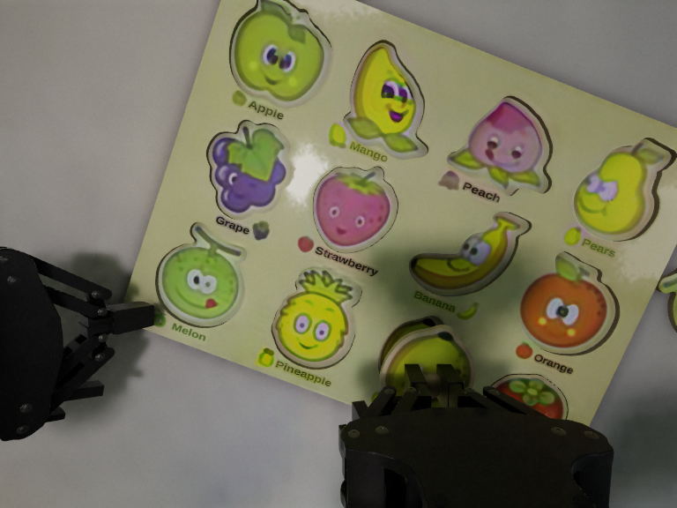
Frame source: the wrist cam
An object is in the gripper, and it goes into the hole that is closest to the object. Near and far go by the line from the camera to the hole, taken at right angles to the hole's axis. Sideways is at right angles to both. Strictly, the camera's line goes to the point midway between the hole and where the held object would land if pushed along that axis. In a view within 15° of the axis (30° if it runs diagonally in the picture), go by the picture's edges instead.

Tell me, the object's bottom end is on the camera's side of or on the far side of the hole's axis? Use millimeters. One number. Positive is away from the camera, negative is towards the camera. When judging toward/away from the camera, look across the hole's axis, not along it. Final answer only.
-6
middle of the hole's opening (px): (419, 361)
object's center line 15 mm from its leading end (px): (432, 389)
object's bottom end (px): (426, 374)
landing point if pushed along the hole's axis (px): (414, 352)
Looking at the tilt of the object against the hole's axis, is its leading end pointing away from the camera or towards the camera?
towards
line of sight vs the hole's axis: 25 deg
